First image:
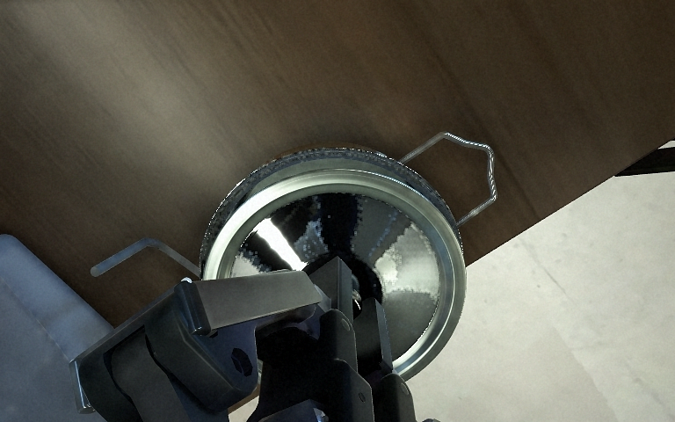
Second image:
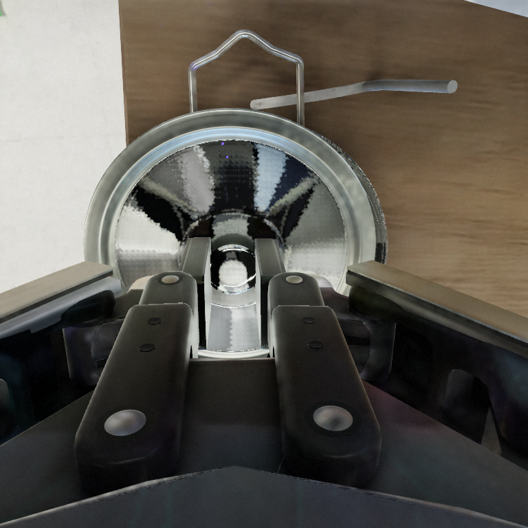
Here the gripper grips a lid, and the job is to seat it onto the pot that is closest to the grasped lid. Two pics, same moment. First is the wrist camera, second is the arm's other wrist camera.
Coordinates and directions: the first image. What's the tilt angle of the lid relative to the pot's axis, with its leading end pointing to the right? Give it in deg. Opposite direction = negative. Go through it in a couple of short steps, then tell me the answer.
Leading end at [335, 291]
10 mm back along its center line: [337, 305]
If it were straight, that would be at [337, 305]
The difference has a component of 0.4 px to the right
At about 2.76 px/mm, that's 0.4 / 2.76 = 0.1 mm
Its tail end leans asin(0.1 / 10) = 1° that way, so its leading end points to the left
So: -1
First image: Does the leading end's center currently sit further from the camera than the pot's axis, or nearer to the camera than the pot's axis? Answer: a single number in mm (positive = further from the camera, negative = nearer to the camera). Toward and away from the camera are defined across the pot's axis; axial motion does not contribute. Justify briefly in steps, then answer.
The first image: leading end at [335, 291], pot at [333, 275]
The second image: leading end at [232, 256], pot at [248, 263]
Let g be the gap along the axis, d the offset away from the first image's camera, and s the offset to the right in the first image
s ≈ 0.4 mm
In the first image it looks 6.0 mm out along the axis: 0.48 g + 0.88 d = 6.0
In the second image it looks -2.9 mm out along the axis: 0.41 g - 0.56 d + 0.72 s = -2.9
Solving: g = 0.9 mm, d = 6.3 mm
So: +6.3
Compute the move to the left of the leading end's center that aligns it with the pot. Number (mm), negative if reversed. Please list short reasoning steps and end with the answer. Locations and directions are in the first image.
Leading end at [335, 291], pot at [333, 275]
Gap along the axis ≈ 0.8 mm
Pushed straight on, it lands at [335, 290]
Its miss has a component of 1.1 px to the right
Scale that way ≈ 2.65 px/mm
Offset = 1.1 / 2.65 = 0.4 mm
So: +0.4
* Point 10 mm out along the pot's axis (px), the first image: [334, 289]
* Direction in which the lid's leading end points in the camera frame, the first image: [-0.07, -0.37, 0.93]
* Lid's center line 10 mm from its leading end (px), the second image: [232, 268]
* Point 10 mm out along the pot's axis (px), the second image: [249, 275]
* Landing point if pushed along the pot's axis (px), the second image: [232, 255]
